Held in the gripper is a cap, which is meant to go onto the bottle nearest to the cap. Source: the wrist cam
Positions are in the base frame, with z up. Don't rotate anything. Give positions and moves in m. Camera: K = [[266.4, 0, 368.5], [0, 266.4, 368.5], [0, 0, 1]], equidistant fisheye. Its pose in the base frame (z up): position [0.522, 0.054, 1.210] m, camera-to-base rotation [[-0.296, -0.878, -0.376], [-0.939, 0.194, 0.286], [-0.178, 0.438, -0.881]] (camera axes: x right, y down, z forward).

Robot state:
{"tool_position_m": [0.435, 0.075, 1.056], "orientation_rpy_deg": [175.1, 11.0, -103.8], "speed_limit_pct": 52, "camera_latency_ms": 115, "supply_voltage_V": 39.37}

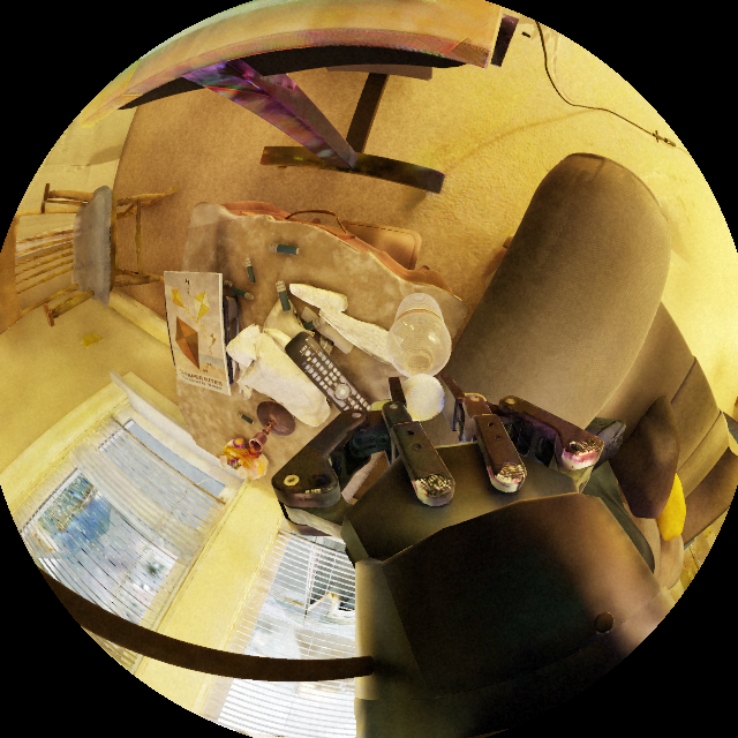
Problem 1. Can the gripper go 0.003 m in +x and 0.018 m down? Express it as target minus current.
[0.003, 0.000, -0.018]
